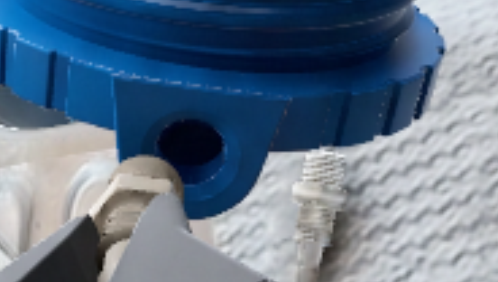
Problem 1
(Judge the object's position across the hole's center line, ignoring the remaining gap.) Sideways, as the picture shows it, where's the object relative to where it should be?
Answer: Too far left
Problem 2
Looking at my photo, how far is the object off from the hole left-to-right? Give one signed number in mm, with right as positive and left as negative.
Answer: -8 mm
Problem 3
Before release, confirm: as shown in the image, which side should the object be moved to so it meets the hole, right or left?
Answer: Right
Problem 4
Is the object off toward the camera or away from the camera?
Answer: toward the camera
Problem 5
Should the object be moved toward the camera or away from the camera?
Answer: away from the camera
